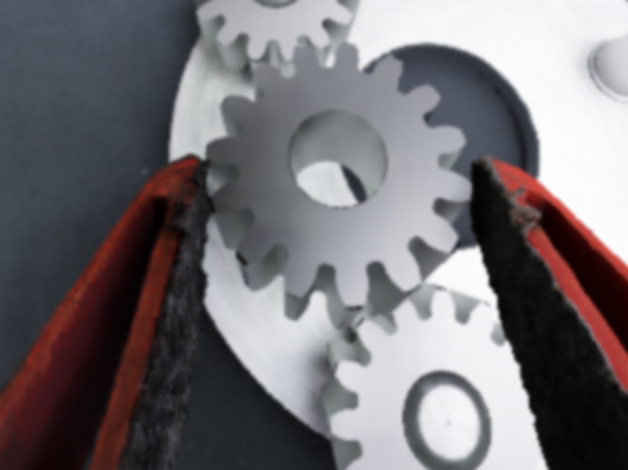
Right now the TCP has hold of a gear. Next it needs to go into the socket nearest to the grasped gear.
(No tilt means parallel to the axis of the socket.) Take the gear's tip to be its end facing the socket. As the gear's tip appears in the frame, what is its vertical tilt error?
Tip tilted down

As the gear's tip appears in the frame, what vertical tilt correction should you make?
Tip tilted up

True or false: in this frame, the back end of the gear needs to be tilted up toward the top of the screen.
False

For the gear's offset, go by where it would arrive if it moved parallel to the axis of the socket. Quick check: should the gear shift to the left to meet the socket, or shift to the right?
It should shift to the right.

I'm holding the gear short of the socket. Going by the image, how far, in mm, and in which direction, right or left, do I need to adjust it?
30.4 mm, right

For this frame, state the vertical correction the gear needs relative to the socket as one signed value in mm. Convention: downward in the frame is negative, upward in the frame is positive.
+16.3 mm

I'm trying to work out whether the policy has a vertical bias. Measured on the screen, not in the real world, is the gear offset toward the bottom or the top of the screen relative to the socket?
Bottom
